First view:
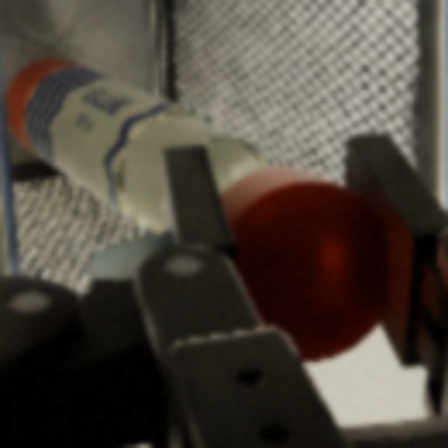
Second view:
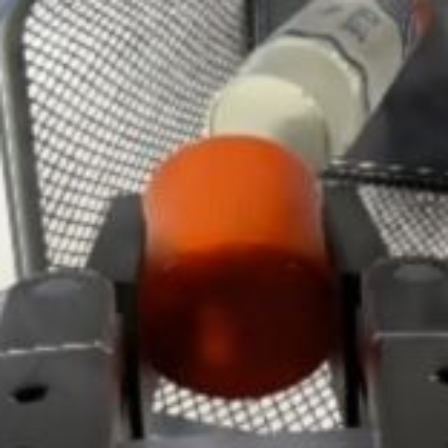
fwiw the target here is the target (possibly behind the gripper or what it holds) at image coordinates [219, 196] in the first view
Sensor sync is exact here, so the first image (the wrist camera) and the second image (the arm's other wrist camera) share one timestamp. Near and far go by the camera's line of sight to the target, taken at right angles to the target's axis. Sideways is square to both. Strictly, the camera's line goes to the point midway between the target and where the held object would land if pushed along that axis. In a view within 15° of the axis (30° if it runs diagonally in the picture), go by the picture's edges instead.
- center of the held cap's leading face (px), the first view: (280, 248)
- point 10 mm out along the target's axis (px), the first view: (245, 209)
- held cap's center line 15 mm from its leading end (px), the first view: (297, 263)
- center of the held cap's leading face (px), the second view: (232, 210)
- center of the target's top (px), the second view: (265, 138)
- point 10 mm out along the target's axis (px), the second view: (247, 159)
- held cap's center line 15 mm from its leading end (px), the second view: (235, 278)
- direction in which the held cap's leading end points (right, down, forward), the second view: [0.00, -0.44, 0.90]
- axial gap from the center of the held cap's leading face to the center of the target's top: 30 mm
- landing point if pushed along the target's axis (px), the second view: (290, 138)
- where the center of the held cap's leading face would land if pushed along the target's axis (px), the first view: (198, 202)
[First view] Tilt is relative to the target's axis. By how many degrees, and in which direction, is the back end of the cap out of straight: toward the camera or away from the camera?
23.3°, toward the camera
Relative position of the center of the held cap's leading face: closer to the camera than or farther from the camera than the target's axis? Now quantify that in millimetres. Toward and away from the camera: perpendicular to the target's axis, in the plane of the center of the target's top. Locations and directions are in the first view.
3 mm closer
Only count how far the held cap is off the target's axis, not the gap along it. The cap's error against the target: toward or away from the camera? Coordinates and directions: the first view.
Toward
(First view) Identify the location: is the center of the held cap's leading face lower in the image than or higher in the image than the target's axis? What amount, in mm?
3 mm lower
